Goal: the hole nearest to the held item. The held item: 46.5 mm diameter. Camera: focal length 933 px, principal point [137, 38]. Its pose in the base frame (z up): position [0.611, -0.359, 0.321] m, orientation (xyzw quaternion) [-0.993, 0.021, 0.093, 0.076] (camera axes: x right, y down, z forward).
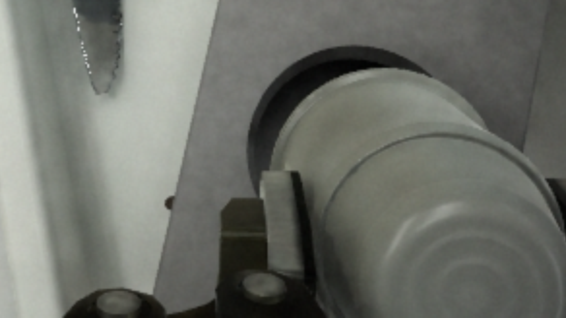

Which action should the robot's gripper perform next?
Swing the held item's tail end 5° left and 13° up in the image, pivoting on its leading end. Move the held item 5 mm left and 6 mm up in the image. Then guide it straight in.
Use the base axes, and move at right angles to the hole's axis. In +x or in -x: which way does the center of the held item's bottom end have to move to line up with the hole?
-x
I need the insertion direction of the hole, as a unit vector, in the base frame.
[0.00, 0.00, -1.00]
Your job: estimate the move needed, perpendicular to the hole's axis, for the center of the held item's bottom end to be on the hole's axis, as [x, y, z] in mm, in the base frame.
[-4.6, 6.0, 0.0]
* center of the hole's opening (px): [354, 151]
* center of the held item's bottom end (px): [381, 178]
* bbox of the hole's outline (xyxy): [246, 45, 467, 262]
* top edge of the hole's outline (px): [351, 45]
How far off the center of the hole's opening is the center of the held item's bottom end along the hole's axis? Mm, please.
Hard to tell when looking along the axis: about 1 to 24 mm. A side view would settle it.
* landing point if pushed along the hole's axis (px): [377, 178]
